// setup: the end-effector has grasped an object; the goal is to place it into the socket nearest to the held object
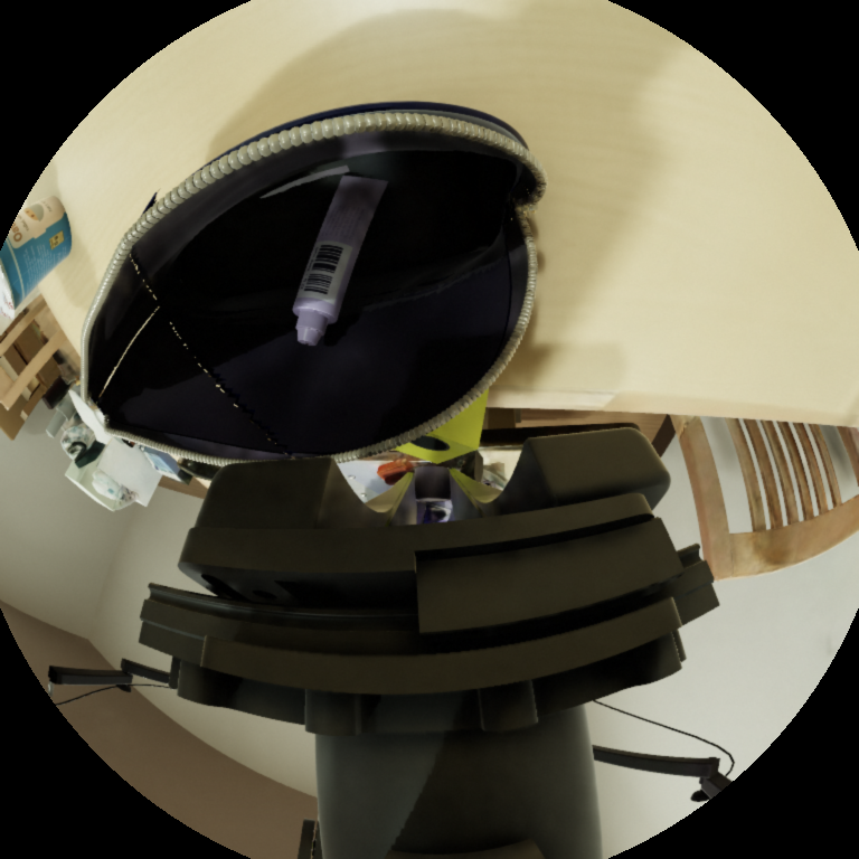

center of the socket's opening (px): (428, 443)
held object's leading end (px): (432, 470)
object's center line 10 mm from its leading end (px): (432, 490)

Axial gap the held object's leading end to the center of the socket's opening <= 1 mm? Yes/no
no
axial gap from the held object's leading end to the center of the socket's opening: 12 mm
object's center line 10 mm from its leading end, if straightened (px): (428, 489)
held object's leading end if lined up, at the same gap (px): (422, 465)

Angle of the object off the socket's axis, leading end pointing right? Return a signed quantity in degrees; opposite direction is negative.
-12

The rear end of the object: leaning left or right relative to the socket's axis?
right

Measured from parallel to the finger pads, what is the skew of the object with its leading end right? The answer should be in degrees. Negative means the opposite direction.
6

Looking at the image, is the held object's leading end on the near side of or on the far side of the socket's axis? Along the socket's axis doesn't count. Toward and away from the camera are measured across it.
far side

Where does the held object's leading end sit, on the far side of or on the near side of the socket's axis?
far side

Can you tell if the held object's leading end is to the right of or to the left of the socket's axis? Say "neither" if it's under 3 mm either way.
right
